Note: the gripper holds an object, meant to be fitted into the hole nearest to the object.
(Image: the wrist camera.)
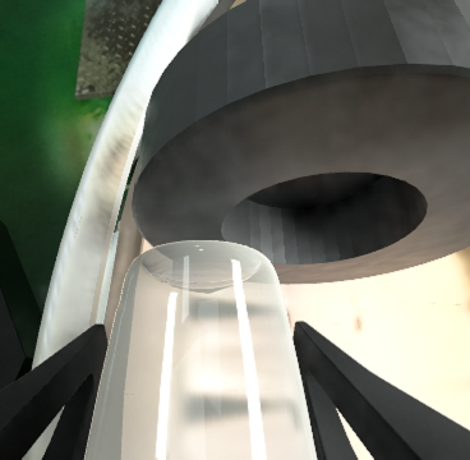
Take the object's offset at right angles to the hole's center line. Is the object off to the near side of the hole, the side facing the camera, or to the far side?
far

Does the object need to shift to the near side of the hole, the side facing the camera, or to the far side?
near

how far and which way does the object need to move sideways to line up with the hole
37 mm right

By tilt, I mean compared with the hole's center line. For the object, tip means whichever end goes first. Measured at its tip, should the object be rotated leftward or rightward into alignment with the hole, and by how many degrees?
Rightward, 2°

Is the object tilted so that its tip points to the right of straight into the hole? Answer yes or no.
no

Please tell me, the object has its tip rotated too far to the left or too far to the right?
Too far to the left.
